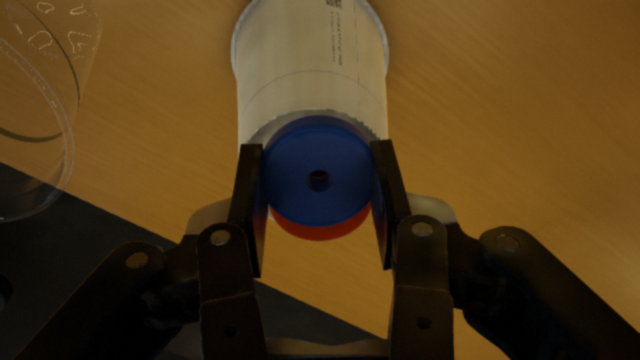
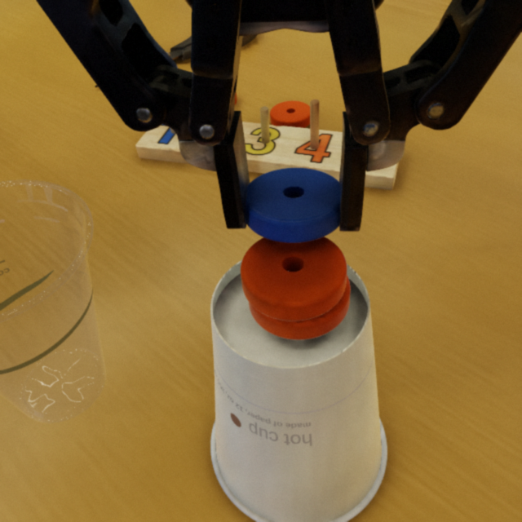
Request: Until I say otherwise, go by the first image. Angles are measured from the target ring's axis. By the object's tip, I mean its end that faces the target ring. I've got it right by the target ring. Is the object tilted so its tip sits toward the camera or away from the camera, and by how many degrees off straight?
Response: Tip away from the camera, 6°
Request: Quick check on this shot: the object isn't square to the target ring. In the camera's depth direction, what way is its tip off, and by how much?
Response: Away from the camera, 6°
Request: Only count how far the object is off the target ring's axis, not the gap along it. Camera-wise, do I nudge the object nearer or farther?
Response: farther
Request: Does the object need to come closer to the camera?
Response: No.
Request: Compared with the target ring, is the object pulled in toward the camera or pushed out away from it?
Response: Pulled in
